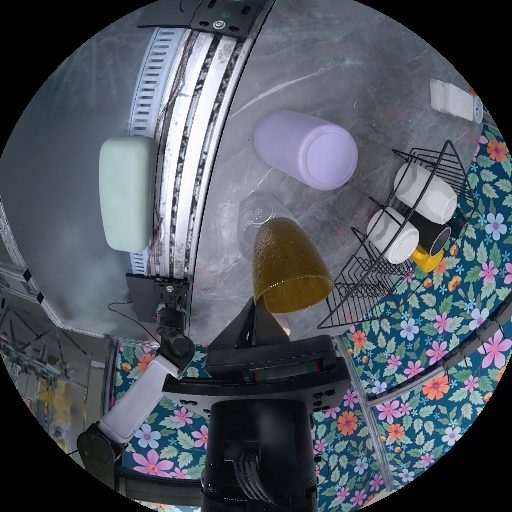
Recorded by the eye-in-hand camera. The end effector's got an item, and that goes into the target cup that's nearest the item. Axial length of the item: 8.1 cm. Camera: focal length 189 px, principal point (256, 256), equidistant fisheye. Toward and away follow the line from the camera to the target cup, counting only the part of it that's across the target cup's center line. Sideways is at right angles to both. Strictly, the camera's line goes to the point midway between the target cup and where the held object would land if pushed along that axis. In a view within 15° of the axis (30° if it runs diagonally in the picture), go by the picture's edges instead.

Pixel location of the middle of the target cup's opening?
(271, 242)

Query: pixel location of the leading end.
(277, 233)

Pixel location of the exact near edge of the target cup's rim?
(260, 218)

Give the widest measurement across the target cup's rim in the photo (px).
63 px

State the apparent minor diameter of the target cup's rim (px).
48 px

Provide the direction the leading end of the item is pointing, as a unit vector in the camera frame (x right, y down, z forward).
[-0.13, -0.78, 0.61]

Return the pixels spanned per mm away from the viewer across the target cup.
0.6

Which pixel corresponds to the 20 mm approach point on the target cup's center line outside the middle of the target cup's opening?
(275, 253)

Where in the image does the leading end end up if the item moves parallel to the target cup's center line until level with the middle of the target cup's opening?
(275, 227)

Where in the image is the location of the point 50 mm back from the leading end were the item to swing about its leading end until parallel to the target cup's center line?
(291, 263)

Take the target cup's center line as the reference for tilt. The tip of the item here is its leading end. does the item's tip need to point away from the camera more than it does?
yes

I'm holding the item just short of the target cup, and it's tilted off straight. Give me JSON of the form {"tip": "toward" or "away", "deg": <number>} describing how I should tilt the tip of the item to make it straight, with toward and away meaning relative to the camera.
{"tip": "away", "deg": 8.2}

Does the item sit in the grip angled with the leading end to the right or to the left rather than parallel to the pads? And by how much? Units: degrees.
Left, 1.9 degrees

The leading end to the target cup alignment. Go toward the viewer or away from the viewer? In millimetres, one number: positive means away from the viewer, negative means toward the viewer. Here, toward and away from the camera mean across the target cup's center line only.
+18.5

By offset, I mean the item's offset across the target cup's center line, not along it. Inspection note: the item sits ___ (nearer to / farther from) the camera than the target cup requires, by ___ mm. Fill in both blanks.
Nearer to, 18.5 mm

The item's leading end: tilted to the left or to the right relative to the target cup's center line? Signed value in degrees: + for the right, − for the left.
+6.4

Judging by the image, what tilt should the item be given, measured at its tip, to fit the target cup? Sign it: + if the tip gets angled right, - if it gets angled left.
-6.4°
